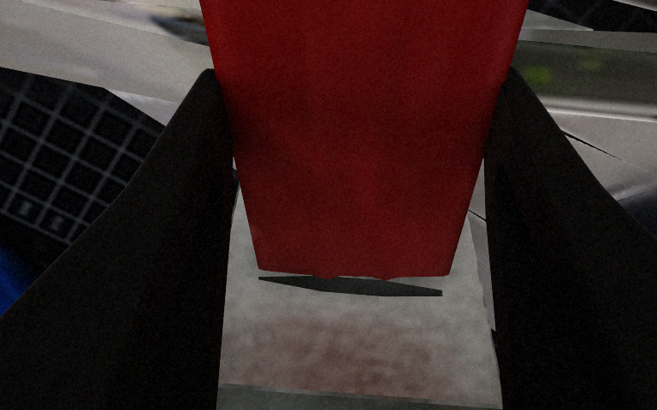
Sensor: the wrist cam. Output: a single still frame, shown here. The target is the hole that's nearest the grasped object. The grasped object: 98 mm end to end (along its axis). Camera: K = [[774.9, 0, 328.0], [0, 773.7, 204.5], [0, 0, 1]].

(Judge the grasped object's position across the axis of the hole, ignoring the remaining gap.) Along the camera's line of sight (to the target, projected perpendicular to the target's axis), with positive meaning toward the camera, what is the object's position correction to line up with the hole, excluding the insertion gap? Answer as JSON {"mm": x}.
{"mm": -4.2}

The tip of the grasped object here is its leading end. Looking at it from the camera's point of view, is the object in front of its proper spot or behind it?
front

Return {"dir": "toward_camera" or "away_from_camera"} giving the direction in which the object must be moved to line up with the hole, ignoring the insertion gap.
{"dir": "away_from_camera"}

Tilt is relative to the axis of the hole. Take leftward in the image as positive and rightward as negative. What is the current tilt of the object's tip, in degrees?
-3°

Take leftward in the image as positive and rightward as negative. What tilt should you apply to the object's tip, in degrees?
3°

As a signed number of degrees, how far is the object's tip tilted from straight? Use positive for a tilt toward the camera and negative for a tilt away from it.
-25°
